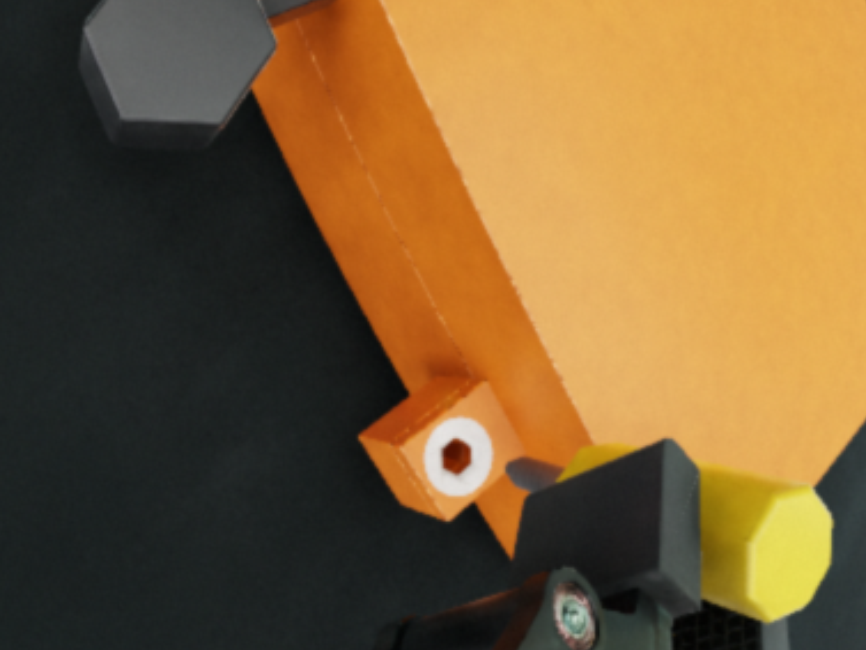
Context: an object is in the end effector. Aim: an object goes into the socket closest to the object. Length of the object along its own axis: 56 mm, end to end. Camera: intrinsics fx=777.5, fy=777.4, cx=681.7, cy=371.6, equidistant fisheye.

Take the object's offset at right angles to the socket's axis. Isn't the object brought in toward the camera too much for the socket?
Yes

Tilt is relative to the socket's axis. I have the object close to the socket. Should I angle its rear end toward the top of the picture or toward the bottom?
Top

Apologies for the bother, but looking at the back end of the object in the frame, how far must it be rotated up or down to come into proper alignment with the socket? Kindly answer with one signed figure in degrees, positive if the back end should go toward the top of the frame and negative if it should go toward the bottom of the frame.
+3°

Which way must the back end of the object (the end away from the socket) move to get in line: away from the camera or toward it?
Away from the camera

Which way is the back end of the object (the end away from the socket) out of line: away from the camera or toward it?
Toward it

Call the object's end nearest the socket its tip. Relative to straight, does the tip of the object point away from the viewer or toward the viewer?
away
